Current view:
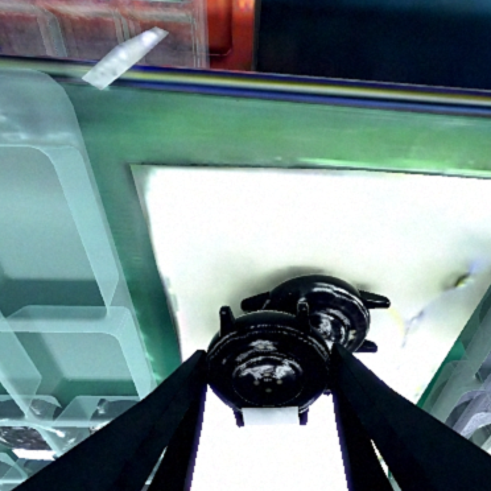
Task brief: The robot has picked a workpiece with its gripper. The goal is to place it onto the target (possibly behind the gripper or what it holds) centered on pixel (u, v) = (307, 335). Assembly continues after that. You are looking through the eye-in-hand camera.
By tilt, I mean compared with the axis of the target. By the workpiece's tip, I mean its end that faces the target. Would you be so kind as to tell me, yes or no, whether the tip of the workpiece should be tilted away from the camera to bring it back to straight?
No

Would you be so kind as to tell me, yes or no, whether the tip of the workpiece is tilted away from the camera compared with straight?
Yes

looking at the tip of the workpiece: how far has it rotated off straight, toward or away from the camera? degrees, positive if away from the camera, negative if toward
+7°

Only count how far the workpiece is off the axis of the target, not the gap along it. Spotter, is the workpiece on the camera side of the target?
No

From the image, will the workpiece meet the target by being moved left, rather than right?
No
